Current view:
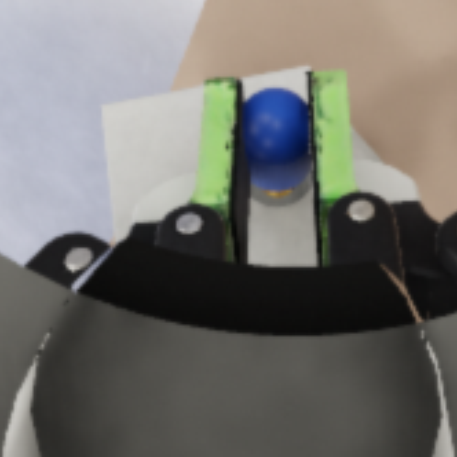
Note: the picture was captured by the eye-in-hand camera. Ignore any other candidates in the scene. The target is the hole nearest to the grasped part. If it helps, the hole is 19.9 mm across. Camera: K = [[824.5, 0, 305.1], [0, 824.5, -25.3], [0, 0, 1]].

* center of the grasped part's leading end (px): (277, 180)
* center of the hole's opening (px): (277, 169)
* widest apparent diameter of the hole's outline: 77 px
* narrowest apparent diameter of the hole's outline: 73 px
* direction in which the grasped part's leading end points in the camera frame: [-0.01, 0.54, 0.84]
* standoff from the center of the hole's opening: 1.5 mm
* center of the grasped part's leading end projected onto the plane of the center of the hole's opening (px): (277, 182)
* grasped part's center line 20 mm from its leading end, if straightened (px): (277, 150)

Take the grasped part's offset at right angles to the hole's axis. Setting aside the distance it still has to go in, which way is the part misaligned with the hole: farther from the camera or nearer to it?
Nearer

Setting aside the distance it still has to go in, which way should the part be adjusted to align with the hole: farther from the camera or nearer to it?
Farther

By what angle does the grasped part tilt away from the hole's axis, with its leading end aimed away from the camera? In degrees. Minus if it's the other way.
+1
